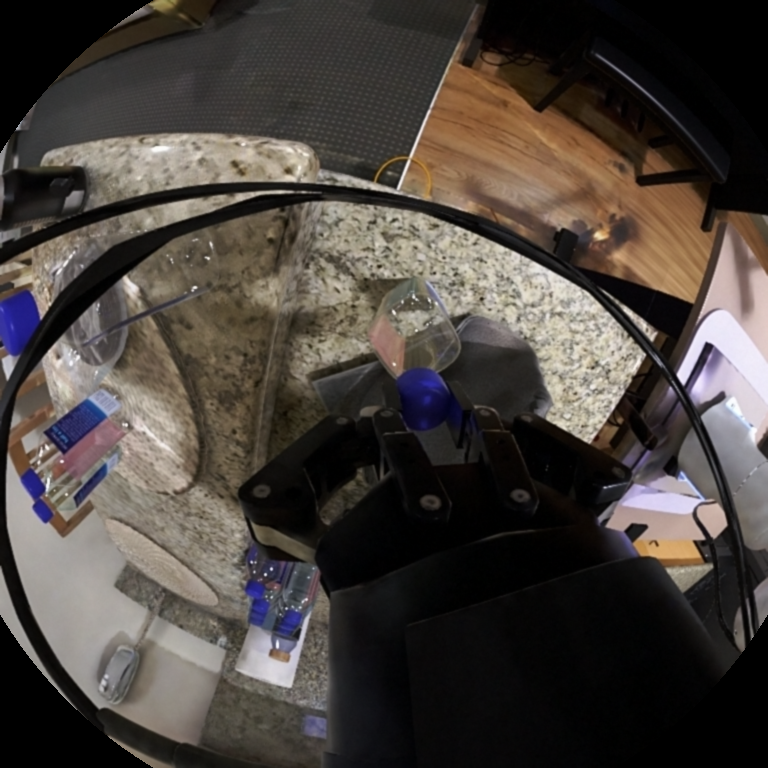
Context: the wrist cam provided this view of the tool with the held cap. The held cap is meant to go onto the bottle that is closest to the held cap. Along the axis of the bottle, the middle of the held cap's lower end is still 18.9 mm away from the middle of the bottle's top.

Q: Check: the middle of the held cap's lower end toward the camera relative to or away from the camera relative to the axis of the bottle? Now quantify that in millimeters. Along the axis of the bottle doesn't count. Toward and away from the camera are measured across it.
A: Away, 8.3 mm

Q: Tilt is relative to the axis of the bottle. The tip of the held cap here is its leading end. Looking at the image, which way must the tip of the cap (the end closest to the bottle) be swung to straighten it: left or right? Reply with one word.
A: right

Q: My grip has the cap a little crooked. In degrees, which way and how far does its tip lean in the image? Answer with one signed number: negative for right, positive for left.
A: 9°

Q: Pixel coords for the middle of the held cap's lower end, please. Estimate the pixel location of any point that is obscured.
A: (418, 392)

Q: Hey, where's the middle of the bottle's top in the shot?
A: (414, 366)

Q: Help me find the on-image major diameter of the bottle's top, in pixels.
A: 42 px

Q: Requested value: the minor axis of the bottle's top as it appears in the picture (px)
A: 38 px

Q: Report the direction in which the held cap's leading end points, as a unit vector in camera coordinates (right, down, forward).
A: [-0.07, -0.42, 0.91]

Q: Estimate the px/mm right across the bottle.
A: 1.6

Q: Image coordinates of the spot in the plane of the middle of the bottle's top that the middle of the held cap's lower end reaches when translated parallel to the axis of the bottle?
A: (418, 378)

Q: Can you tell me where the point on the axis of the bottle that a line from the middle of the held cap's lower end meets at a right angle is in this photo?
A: (414, 379)
